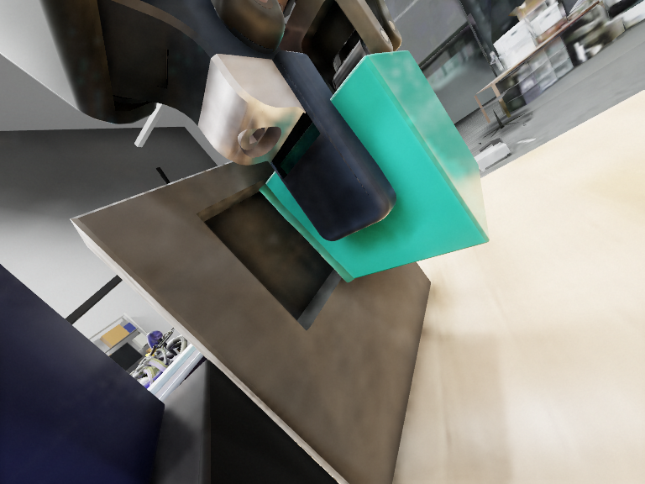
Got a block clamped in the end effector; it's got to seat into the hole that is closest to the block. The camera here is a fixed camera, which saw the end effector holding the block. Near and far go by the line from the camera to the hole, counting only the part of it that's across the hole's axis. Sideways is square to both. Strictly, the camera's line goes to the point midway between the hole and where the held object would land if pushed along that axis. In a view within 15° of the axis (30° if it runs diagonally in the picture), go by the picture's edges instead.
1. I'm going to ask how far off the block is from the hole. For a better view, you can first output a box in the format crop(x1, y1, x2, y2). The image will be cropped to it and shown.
crop(100, 110, 460, 470)
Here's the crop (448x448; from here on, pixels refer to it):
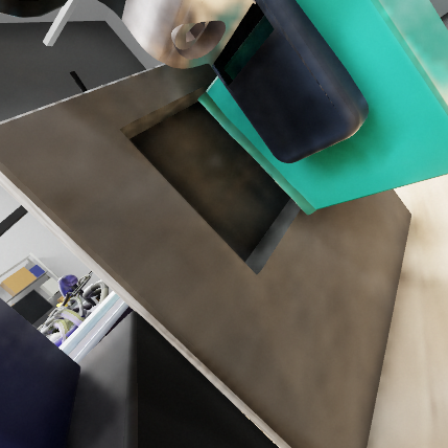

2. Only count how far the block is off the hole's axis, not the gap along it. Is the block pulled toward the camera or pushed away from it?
pushed

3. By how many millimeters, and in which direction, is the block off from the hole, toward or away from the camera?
20 mm away from the camera

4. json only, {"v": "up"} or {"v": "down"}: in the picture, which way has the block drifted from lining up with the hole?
{"v": "up"}

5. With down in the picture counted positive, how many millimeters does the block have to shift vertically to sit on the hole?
2 mm

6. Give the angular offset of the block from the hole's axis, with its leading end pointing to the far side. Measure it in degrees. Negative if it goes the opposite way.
1

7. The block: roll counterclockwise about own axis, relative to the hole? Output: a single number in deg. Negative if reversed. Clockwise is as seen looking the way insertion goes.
6

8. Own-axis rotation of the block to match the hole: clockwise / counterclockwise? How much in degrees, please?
clockwise, 6 degrees

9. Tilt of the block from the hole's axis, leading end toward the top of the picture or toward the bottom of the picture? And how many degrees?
0 degrees

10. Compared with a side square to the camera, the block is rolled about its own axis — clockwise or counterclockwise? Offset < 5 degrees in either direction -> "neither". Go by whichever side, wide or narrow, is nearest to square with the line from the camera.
counterclockwise

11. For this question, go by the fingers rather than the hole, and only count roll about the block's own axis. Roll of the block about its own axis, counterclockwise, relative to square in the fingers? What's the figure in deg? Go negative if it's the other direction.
9
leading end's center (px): (286, 122)
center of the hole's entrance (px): (250, 154)
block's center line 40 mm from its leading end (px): (400, 42)
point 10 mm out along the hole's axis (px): (271, 140)
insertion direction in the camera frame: [-0.61, 0.34, 0.71]
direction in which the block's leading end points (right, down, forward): [-0.61, 0.33, 0.72]
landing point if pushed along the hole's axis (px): (283, 124)
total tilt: 1 degree
